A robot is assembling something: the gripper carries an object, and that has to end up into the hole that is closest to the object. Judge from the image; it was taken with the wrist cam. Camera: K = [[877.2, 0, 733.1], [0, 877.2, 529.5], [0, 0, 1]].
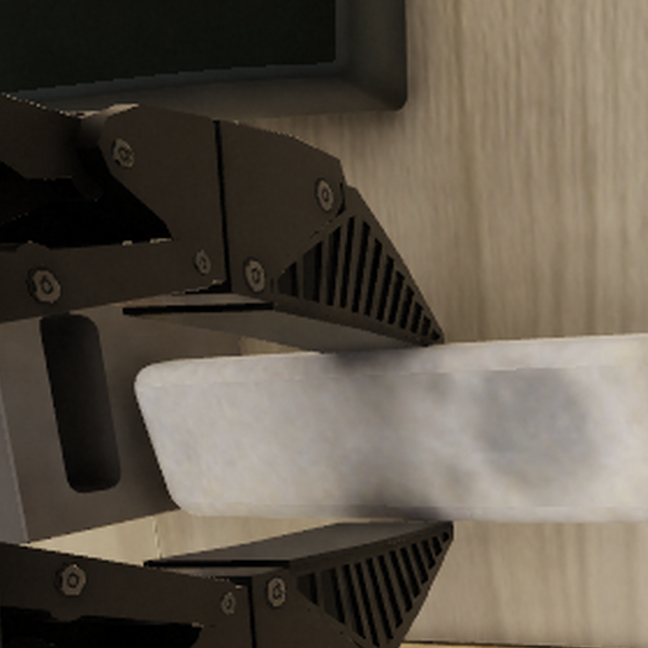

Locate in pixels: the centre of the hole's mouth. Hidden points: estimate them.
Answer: (82, 404)

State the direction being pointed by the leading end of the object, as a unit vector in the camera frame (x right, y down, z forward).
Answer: [-0.95, -0.02, 0.32]

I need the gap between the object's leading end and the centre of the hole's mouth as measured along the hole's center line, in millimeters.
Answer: 4.2

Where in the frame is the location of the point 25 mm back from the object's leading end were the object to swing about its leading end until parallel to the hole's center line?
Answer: (258, 436)

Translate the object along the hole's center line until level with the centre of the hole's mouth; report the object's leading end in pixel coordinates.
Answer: (153, 438)

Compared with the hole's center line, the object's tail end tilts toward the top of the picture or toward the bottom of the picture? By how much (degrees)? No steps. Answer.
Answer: 0°

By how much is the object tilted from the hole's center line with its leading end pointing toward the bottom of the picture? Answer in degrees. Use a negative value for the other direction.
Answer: 0

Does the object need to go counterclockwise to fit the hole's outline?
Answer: No

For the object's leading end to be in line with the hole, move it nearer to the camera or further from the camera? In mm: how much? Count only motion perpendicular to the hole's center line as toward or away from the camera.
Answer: 20.0 mm nearer

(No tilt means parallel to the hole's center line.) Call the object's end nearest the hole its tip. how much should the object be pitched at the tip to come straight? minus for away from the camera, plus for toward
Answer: +12°

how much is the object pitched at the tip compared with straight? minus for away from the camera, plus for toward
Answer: -12°

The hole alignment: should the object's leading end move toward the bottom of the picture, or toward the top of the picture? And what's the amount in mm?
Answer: 8.8 mm up

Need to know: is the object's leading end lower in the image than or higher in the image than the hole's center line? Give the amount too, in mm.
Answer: 8.8 mm lower

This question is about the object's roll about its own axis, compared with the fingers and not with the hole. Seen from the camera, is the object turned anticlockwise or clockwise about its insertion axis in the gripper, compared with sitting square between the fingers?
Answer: Anticlockwise

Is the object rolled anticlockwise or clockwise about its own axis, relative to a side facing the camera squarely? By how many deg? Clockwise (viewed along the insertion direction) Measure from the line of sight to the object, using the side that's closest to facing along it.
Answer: 14° anticlockwise
